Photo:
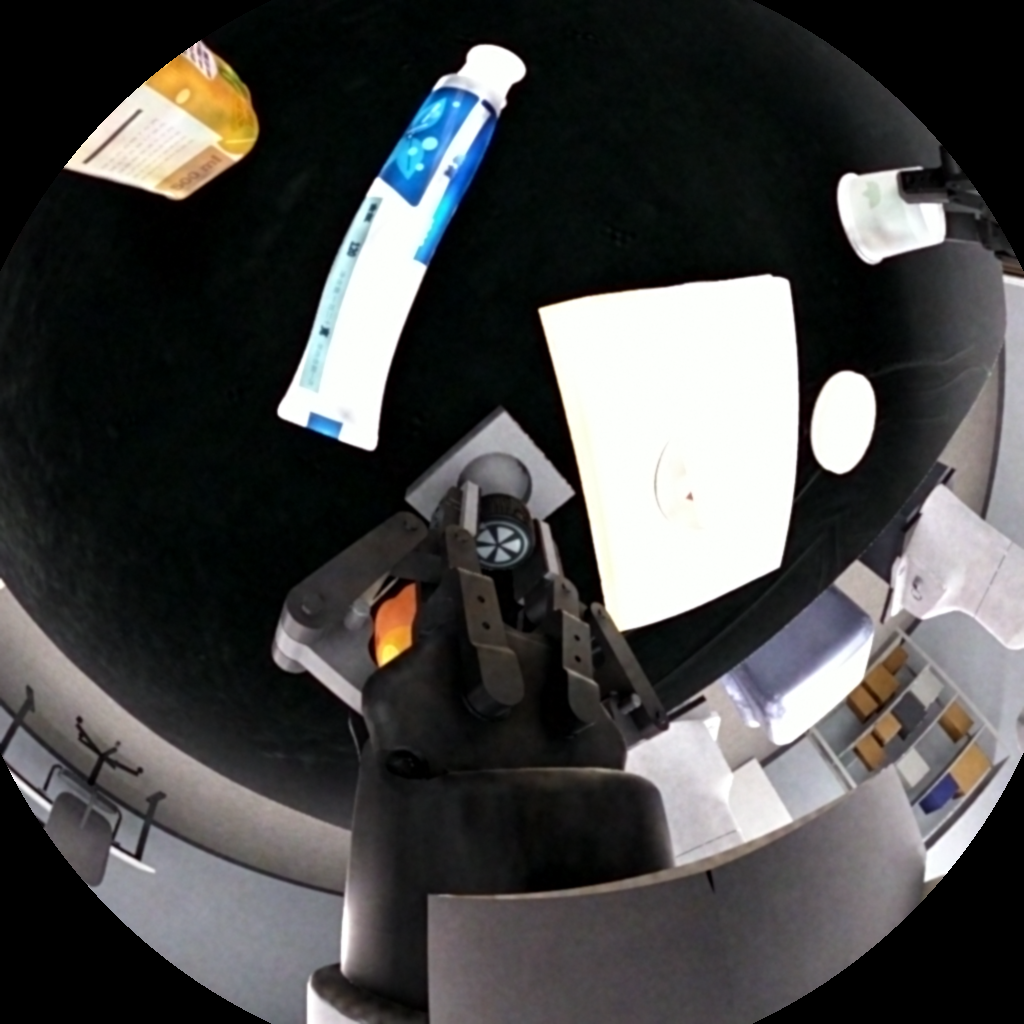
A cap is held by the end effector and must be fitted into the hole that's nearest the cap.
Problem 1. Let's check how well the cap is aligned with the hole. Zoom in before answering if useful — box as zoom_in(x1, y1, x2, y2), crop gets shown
zoom_in(390, 400, 600, 610)
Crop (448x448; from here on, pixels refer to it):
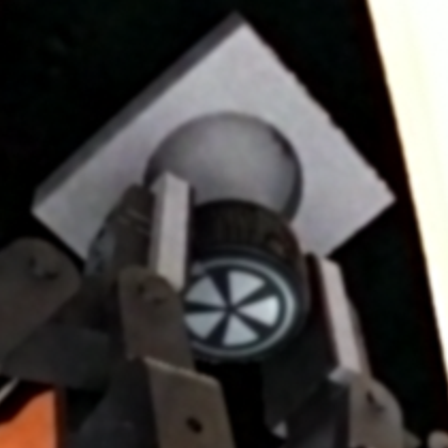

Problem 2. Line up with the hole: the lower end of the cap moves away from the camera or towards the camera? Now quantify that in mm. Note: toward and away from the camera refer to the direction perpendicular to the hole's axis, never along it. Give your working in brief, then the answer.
Leading end at x=229, y=260, hole at x=223, y=189
Gap along the axis ≈ 15.2 mm
Pushed straight in, it lands at x=221, y=230
Its miss has a component of 38.2 px away from the camera
Scale that way ≈ 3.99 px/mm
Offset = 38.2 / 3.99 = 9.6 mm
So: towards, 9.6 mm

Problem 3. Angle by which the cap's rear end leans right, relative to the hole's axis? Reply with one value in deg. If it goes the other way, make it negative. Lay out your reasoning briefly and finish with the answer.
Leading end at x=229, y=260
10 mm back along its center line: x=230, y=289
If it were straight, that would be at x=236, y=283
The difference has a component of 7.6 px left
At about 4.92 px/mm, that's 7.6 / 4.92 = 1.5 mm
Its rear end leans asin(1.5 / 10) = 9° that way, so its leading end points right
So: -9

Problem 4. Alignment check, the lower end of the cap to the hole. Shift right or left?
right

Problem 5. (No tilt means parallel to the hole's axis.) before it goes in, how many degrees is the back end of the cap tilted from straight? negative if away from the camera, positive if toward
-7°

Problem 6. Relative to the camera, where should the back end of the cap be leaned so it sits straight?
Toward the camera
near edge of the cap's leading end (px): x=209, y=200
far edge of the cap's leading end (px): x=247, y=315
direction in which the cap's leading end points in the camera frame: [-0.04, -0.57, 0.82]
